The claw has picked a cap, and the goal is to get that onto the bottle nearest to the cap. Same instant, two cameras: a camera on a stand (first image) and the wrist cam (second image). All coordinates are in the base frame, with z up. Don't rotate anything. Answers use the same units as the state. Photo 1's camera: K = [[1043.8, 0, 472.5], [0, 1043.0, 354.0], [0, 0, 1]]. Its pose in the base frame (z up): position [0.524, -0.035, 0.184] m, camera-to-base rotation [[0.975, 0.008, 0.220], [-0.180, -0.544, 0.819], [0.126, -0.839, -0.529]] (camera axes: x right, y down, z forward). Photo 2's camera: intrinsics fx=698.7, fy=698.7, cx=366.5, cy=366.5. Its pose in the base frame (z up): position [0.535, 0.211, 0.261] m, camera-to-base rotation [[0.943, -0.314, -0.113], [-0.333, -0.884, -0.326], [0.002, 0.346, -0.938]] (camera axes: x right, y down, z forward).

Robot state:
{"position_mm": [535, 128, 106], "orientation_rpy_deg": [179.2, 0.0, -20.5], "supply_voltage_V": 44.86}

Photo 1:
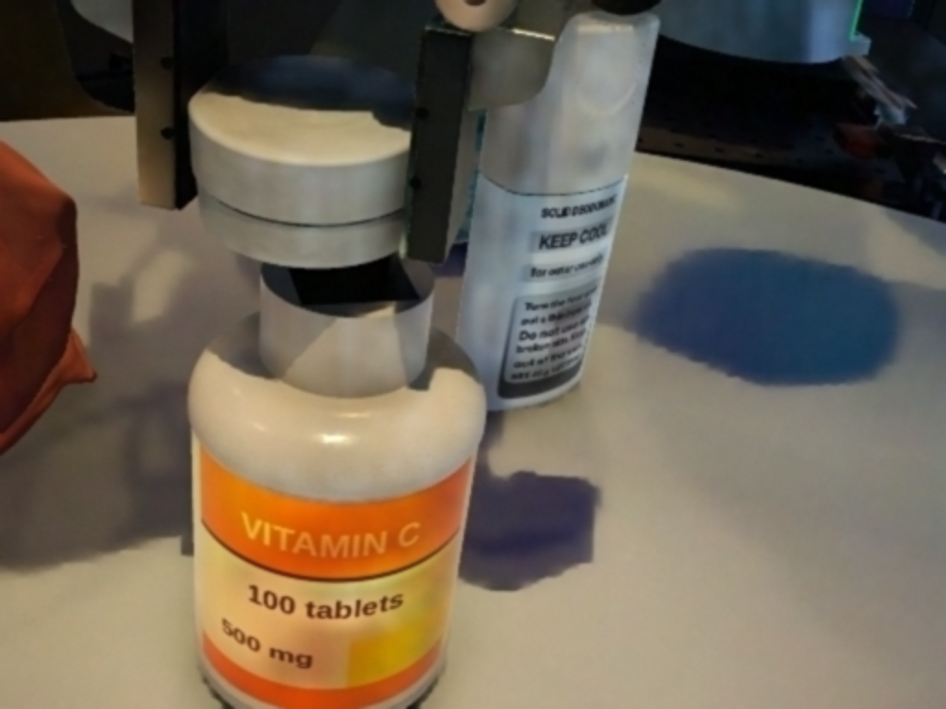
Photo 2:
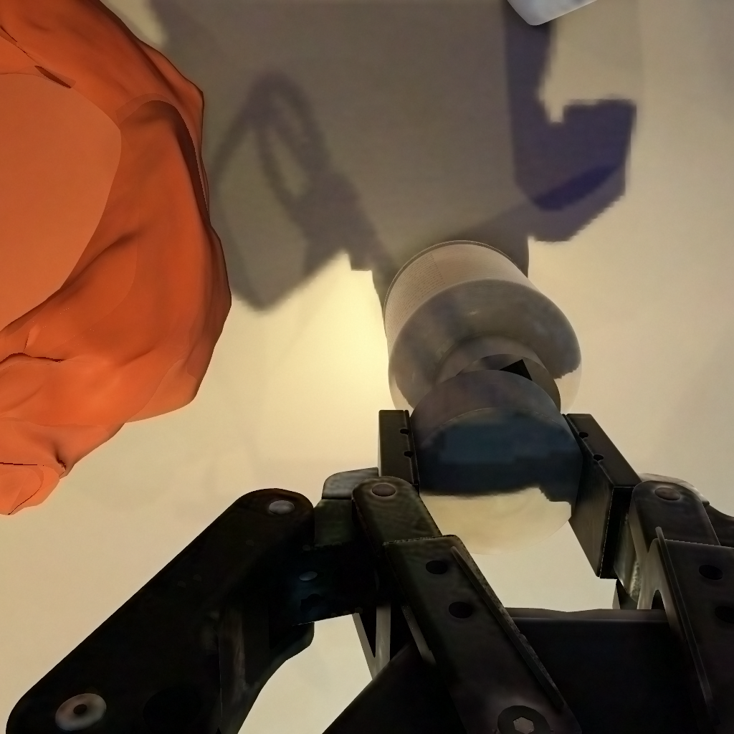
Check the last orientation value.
[179.2, 0.0, -20.5]

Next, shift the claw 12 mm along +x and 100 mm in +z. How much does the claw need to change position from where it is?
[12, 0, 100]
